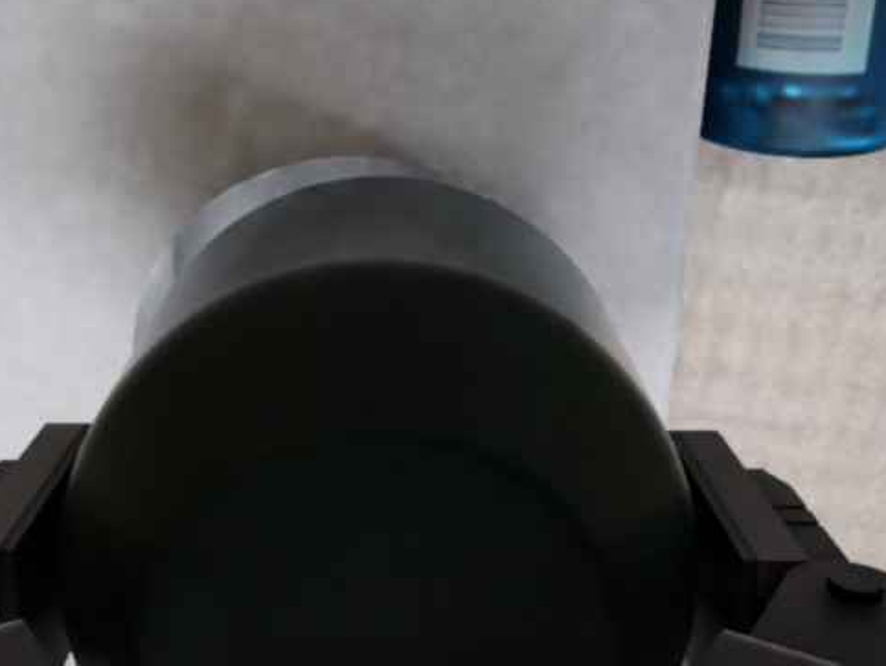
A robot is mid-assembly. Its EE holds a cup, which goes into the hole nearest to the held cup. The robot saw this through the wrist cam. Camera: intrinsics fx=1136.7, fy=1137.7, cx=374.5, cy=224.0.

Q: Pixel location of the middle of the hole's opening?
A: (355,368)
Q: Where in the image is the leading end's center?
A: (381,423)
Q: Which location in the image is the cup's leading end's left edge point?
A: (132,406)
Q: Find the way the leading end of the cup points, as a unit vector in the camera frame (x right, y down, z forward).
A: [0.01, -0.17, 0.99]
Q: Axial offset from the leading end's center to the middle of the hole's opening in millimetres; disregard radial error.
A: 23.7 mm
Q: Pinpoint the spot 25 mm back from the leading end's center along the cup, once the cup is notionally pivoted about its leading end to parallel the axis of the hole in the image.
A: (376,527)
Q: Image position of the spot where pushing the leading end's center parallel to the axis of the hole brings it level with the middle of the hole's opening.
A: (385,348)
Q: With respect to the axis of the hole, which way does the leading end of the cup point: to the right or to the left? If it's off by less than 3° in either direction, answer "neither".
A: neither
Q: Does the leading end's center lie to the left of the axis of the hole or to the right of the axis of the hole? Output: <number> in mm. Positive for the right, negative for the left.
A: 4.8
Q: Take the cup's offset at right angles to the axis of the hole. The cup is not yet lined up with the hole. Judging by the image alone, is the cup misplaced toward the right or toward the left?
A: Toward the right
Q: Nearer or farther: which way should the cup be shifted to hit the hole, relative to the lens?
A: Farther
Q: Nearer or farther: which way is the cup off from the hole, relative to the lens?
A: Nearer
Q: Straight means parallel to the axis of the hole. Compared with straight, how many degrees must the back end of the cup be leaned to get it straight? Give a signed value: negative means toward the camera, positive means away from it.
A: +13°
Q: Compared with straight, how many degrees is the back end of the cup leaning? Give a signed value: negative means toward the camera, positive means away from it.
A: -13°
